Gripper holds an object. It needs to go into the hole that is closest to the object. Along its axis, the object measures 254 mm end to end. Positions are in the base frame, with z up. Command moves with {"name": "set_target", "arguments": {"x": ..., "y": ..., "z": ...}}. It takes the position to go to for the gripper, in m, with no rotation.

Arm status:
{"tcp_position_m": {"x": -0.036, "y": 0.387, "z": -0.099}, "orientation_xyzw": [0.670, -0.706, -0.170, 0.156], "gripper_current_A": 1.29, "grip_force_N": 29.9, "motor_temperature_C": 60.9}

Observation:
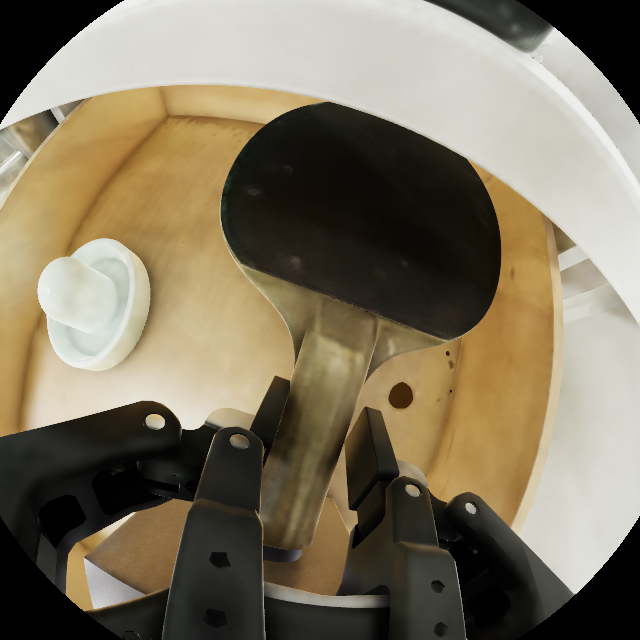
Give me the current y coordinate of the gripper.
0.387 m
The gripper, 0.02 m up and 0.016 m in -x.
{"name": "set_target", "arguments": {"x": -0.052, "y": 0.387, "z": -0.079}}
